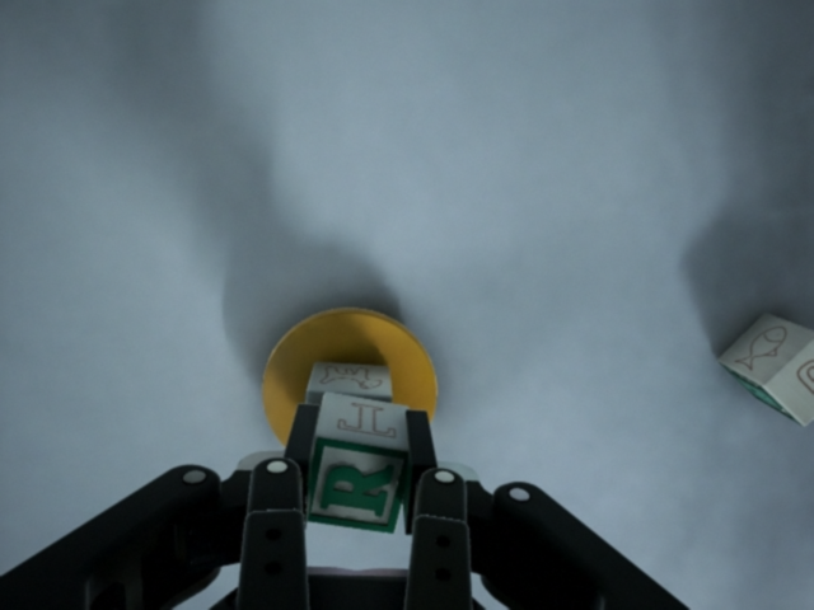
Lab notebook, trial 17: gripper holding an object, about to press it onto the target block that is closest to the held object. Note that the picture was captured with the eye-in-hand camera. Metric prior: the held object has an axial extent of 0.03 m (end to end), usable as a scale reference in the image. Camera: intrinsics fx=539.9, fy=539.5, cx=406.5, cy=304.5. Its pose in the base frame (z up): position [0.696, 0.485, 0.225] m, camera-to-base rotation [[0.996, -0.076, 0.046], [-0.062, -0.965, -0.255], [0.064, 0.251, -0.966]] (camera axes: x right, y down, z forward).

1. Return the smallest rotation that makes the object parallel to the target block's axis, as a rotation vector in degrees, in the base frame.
[-2, 0, 0]
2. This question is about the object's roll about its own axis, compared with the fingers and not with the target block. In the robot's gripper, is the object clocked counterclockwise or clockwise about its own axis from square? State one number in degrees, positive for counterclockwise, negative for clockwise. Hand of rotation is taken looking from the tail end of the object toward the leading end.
-7
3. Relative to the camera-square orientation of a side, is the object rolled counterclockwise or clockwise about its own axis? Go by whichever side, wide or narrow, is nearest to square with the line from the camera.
clockwise
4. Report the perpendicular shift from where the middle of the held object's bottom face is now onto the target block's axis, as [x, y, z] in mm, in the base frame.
[-4.3, 1.1, 0.0]
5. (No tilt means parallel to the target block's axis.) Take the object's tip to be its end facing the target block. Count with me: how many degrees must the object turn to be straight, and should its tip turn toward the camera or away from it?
2 degrees, away from the camera.
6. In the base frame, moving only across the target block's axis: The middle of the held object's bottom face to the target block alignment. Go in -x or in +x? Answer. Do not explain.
-x
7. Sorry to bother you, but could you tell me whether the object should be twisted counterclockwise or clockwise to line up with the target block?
Counterclockwise
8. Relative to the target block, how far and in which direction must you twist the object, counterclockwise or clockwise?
Twist it 7° counterclockwise.
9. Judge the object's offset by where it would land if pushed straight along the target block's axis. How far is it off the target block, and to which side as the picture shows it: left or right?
4 mm to the right
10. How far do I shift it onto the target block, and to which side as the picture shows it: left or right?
4 mm to the left
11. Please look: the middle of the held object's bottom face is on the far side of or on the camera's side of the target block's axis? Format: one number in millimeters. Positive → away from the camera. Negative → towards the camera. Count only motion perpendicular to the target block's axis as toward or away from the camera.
0
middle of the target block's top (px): (346, 433)
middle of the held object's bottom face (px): (359, 435)
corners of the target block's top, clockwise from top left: (305, 391), (393, 396), (386, 473), (301, 469)
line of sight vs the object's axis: 30°
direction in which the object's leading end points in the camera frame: [-0.06, -0.28, 0.96]
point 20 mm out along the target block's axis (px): (344, 463)
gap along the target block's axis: 1 mm
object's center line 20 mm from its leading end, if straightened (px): (357, 466)
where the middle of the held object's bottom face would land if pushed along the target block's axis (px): (359, 435)
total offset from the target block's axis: 4 mm
